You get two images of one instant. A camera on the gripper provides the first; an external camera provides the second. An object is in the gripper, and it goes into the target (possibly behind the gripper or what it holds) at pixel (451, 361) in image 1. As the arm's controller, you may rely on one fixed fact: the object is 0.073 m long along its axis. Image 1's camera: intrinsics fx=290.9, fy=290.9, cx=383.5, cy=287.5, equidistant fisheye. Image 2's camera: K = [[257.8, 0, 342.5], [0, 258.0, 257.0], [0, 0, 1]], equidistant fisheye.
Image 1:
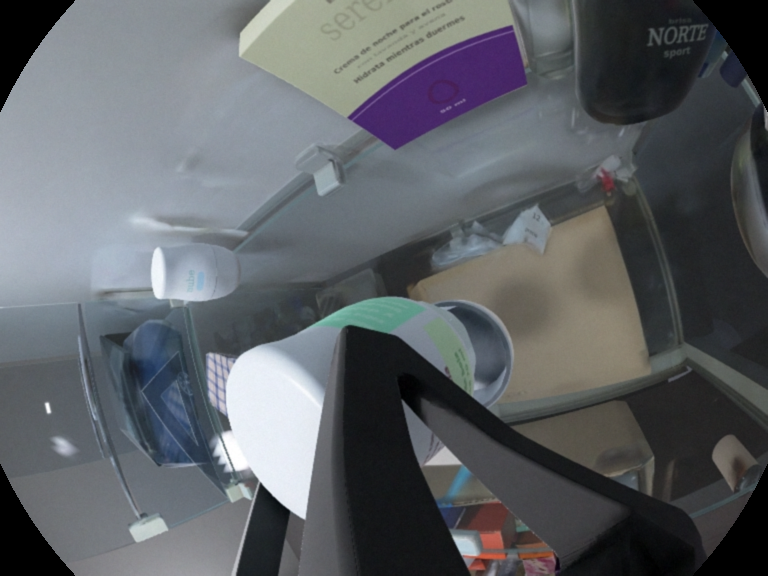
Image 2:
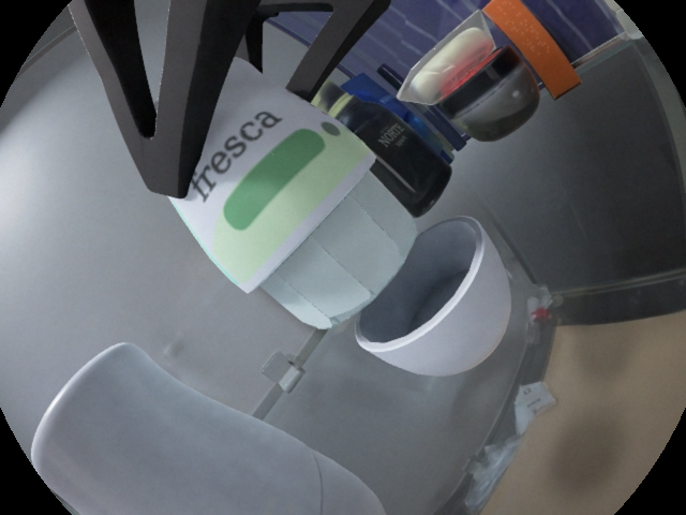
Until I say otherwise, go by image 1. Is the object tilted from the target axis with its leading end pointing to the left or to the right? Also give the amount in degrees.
2° left

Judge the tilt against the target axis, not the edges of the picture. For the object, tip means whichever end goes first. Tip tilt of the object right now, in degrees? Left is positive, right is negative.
+2°

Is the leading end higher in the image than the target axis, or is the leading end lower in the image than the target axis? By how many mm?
4.3 mm higher

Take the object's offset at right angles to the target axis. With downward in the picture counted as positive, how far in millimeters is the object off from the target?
-4.3 mm

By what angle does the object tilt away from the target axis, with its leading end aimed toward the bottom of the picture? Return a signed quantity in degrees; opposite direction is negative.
-3

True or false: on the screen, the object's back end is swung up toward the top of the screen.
False

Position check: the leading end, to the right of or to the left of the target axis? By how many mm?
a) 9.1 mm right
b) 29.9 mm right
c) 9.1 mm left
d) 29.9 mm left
c

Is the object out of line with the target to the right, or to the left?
left
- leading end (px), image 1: x=419, y=357
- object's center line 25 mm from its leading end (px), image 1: x=390, y=379
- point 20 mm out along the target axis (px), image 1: x=434, y=375
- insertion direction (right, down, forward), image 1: [0.52, -0.04, 0.85]
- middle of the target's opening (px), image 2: x=412, y=276
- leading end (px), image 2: x=359, y=270
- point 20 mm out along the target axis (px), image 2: x=366, y=234
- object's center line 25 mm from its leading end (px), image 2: x=299, y=214
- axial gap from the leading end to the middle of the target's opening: 13.5 mm
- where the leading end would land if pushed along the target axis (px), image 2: x=389, y=296
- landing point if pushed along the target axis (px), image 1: x=432, y=349
